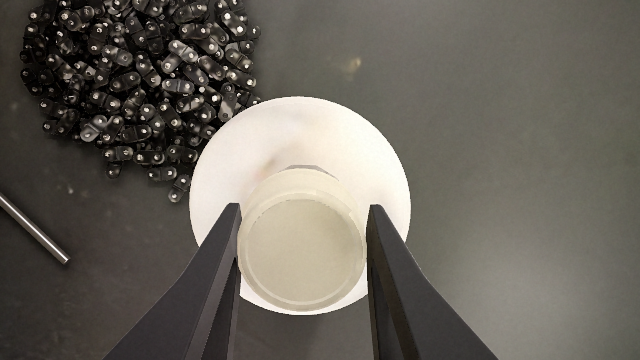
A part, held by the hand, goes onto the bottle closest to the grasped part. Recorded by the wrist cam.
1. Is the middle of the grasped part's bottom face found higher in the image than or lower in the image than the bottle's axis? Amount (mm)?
5 mm lower
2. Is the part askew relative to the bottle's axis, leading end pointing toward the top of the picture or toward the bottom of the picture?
up
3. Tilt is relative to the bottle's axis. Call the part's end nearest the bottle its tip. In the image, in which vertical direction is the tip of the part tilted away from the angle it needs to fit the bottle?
Up
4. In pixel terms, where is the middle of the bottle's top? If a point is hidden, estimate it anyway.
(303,210)
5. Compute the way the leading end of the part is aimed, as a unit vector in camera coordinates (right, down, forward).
[-0.03, -0.19, 0.98]
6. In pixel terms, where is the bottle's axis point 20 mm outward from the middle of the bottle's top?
(302,215)
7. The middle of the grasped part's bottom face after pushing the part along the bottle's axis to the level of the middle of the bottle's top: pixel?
(302,225)
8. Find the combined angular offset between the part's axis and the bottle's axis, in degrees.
11
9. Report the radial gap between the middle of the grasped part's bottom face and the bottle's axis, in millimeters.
5
